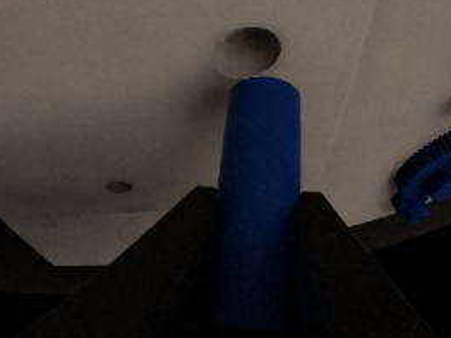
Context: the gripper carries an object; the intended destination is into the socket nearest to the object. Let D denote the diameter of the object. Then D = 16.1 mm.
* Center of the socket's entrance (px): [246, 54]
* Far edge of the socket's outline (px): [253, 76]
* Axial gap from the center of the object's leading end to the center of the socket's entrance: 12.1 mm
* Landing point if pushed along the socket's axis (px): [253, 59]

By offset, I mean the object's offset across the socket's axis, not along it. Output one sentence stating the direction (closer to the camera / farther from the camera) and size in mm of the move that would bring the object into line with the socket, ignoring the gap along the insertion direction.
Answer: Move it 2.2 mm closer to the camera.

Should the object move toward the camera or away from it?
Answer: toward

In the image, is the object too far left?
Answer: No

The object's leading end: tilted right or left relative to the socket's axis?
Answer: Right

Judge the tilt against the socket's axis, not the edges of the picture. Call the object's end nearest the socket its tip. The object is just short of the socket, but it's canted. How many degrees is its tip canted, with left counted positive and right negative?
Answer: -16°

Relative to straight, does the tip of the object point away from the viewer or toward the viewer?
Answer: toward

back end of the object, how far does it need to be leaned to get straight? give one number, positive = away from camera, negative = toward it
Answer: -2°
